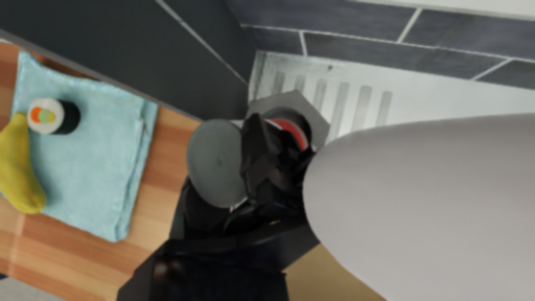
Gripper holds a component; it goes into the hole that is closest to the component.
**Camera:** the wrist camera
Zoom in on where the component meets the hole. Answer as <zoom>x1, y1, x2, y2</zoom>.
<zoom>190, 70, 350, 230</zoom>
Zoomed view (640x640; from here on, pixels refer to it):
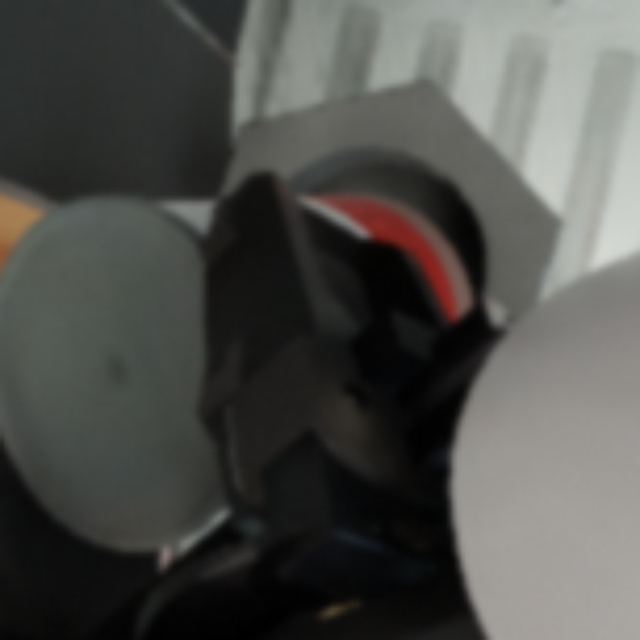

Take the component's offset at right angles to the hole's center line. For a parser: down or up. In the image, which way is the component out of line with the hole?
down

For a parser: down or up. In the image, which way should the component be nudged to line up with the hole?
up

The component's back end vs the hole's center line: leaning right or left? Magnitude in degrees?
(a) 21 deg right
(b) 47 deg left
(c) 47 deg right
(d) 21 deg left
d

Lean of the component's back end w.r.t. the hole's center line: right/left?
Left

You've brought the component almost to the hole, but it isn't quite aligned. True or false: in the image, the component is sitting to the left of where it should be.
False

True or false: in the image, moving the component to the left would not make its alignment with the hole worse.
True

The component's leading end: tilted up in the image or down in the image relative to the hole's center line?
Up

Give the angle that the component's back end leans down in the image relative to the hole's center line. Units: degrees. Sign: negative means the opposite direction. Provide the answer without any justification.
8
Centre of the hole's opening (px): (365, 266)
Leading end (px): (363, 318)
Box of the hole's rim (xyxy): [250, 147, 486, 385]
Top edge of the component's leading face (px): (354, 194)
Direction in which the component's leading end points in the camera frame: [0.54, -0.11, 0.84]

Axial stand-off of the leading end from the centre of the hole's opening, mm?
Hard to tell when looking along the axis: roughly 3 to 24 mm. A look from the side would help.
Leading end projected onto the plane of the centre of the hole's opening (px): (375, 320)
